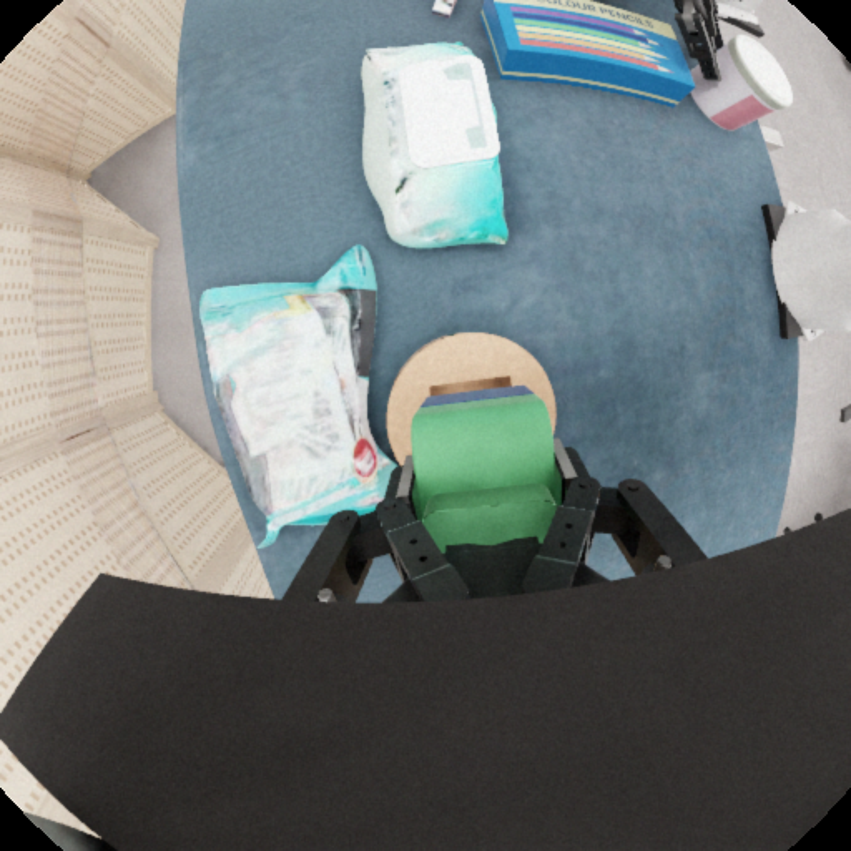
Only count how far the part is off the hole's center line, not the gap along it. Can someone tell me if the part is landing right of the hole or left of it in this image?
It's landing left of it.

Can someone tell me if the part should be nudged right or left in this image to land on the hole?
It should be nudged right.

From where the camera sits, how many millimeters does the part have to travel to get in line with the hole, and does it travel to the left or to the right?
7.3 mm, to the right

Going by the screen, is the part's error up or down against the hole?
The error is up on the screen.

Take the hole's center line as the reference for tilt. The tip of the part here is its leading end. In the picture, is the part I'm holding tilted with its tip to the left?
No

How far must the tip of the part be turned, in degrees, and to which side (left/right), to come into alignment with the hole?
9 degrees, left

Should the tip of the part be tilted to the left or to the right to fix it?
The tip should be tilted to the left.
